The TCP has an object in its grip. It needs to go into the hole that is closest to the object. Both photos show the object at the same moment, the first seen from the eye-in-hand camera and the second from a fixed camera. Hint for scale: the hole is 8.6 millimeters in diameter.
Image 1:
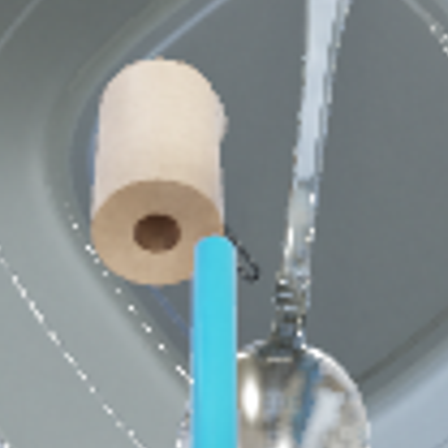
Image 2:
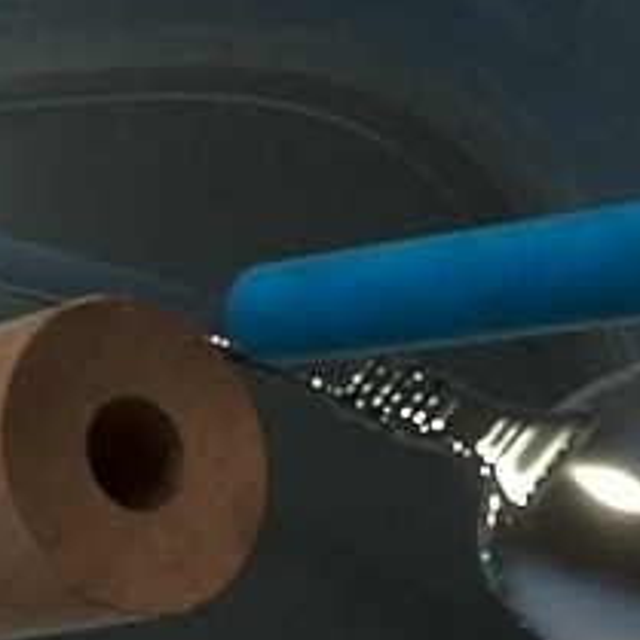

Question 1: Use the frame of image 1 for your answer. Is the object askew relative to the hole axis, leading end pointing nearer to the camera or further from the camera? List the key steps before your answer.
If it were straight, the object would be seen about 35° from end-on
It's seen about 40° from end-on
Its rear end leans 40 - 35 = 5° further from the camera, so its leading end points nearer to the camera
So: nearer
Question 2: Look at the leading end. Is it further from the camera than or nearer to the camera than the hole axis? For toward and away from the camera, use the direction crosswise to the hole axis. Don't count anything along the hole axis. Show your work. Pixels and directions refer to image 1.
Image 1: leading end at [214, 249], hole at [157, 233]
Image 2: leading end at [258, 316], hole at [135, 453]
Let g be the gap along the axis, d the offset away from image 1's camera, and s the offset to the right in image 1
s ≈ 10.0 mm
In image 1 it looks 2.6 mm out along the axis: 0.56 g + 0.83 d - 0.03 s = 2.6
In image 2 it looks -7.4 mm across the axis (down is positive): 0.82 d - 0.57 s = -7.4
Solving: g = 8.3 mm, d = -2.1 mm
So: nearer
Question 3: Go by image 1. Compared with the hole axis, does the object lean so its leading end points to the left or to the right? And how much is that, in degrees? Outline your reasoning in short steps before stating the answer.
Leading end at [214, 249]
30 mm back along its center line: [214, 372]
If it were straight, that would be at [219, 358]
The difference has a component of 5.1 px to the left
At about 6.39 px/mm, that's 5.1 / 6.39 = 0.8 mm
Its rear end leans asin(0.8 / 30) = 2° that way, so its leading end points to the right
So: right, 2°
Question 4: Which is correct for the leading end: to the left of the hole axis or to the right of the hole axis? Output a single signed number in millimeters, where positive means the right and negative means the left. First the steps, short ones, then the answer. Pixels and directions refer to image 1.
Leading end at [214, 249], hole at [157, 233]
Gap along the axis ≈ 8.1 mm
Pushed straight in, it lands at [213, 223]
Its miss has a component of 56.6 px to the right
Scale that way ≈ 5.66 px/mm
Offset = 56.6 / 5.66 = 10.0 mm
So: 10.0
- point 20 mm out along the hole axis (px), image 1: [156, 300]
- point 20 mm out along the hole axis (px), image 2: [327, 408]
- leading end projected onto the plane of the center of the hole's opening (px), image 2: [183, 337]
